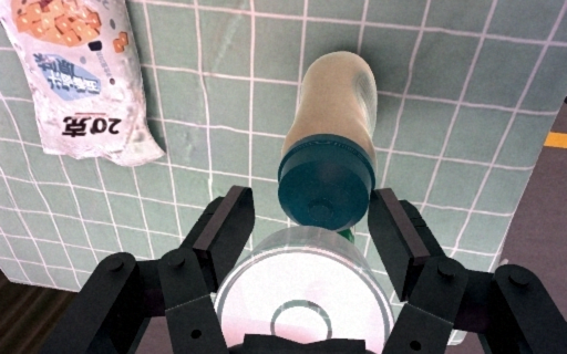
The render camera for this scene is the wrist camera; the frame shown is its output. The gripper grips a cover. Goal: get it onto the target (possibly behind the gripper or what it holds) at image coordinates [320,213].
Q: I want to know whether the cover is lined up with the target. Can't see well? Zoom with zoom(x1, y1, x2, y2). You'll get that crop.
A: zoom(140, 84, 410, 354)
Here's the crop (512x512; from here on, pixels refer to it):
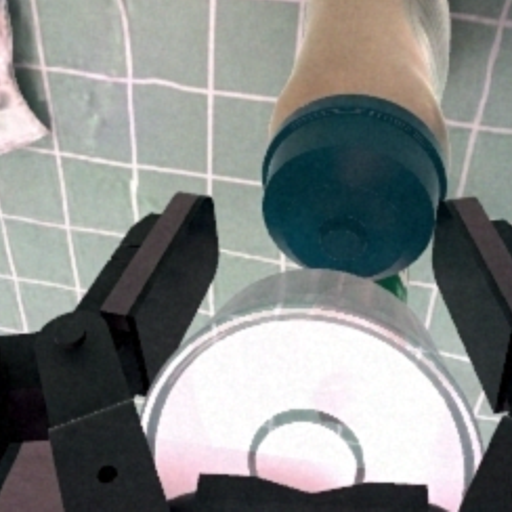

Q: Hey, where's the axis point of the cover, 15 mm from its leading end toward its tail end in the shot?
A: (310, 431)

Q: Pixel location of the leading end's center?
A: (316, 389)

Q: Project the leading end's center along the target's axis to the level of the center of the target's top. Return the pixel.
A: (341, 240)

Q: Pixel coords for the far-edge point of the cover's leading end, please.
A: (299, 500)

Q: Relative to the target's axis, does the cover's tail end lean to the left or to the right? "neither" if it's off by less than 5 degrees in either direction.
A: neither

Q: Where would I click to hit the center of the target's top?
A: (342, 246)

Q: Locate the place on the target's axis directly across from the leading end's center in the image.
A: (318, 394)

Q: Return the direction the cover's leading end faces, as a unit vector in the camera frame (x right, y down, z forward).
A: [0.13, -0.19, 0.97]

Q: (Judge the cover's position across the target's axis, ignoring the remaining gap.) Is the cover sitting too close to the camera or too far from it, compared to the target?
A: Too close

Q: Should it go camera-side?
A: No.

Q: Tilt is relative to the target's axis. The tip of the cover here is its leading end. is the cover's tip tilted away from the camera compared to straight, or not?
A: yes

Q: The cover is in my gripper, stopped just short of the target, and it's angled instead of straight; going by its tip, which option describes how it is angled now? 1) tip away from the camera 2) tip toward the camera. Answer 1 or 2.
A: 1

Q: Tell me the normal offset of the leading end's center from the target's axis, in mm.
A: 2
